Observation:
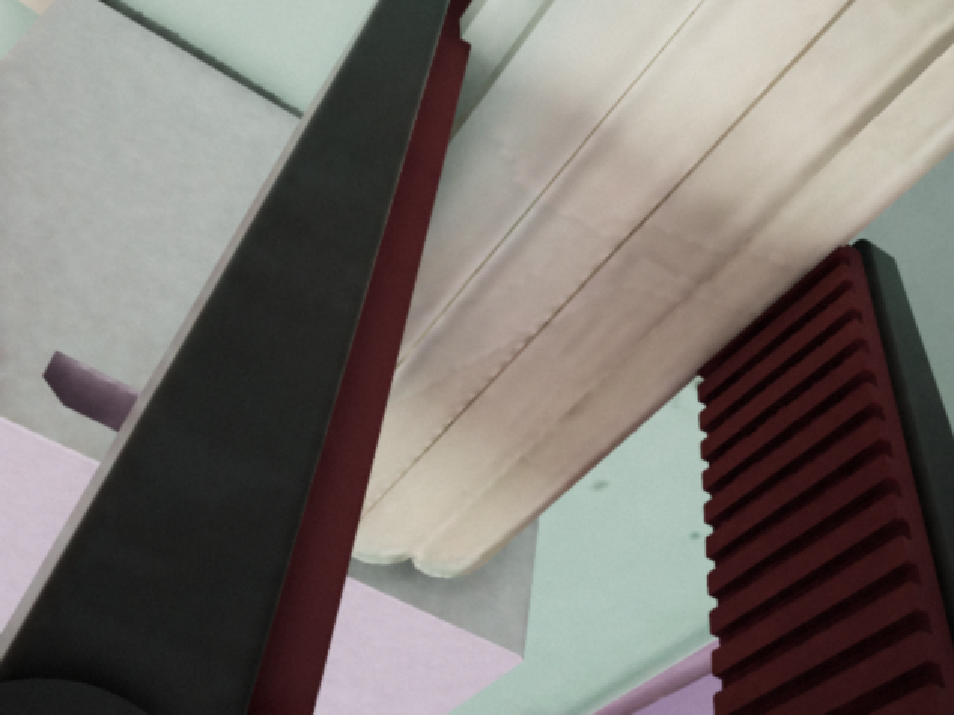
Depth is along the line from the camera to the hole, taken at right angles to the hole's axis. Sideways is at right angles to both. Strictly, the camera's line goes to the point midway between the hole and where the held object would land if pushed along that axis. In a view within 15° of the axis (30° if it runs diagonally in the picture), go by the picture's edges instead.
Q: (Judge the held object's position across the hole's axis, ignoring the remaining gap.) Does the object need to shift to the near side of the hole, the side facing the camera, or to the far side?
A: far
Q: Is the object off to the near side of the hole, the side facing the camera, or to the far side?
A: near
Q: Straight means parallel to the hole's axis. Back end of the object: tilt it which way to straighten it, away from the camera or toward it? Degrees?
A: Toward the camera, 2°
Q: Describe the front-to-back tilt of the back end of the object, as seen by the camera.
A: Leaning away from the camera
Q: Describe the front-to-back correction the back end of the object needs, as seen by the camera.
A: Leaning toward the camera
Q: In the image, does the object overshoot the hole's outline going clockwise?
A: No.
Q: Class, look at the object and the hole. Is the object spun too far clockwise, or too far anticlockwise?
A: anticlockwise
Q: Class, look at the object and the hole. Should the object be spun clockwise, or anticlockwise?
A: clockwise
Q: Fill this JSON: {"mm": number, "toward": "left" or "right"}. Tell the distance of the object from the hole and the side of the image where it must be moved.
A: {"mm": 18, "toward": "left"}
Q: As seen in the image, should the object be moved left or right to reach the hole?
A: Left
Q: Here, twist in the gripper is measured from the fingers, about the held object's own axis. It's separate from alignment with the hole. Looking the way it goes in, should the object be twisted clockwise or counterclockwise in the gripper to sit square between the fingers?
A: It should be twisted clockwise in the gripper.
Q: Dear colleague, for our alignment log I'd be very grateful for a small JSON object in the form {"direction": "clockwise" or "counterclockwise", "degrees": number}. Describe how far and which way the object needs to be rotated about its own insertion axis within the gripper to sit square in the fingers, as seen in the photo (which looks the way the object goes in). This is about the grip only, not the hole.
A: {"direction": "clockwise", "degrees": 11}
